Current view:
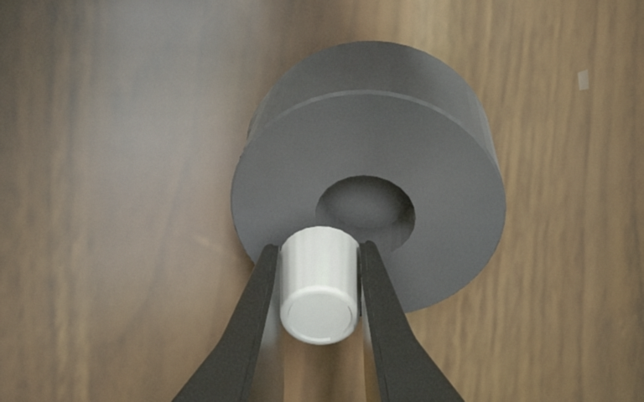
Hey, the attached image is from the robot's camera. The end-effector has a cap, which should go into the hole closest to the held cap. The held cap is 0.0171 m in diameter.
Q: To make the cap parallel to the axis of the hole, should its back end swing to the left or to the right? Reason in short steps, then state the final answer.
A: Leading end at (321, 258)
10 mm back along its center line: (320, 291)
If it were straight, that would be at (315, 291)
The difference has a component of 4.6 px to the right
At about 5.22 px/mm, that's 4.6 / 5.22 = 0.9 mm
Its back end leans asin(0.9 / 10) = 5° that way, so its leading end points to the left
Answer: Left
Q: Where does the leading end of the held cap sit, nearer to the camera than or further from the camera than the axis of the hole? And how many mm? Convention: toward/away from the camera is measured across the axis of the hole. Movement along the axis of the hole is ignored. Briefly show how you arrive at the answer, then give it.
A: Leading end at (321, 258), hole at (365, 218)
Gap along the axis ≈ 2.0 mm
Pushed straight in, it lands at (322, 252)
Its miss has a component of 39.6 px further from the camera
Scale that way ≈ 3.94 px/mm
Offset = 39.6 / 3.94 = 10.1 mm
Answer: 10.1 mm further
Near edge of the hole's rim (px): (371, 175)
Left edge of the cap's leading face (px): (279, 255)
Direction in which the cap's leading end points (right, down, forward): [0.01, -0.56, 0.83]
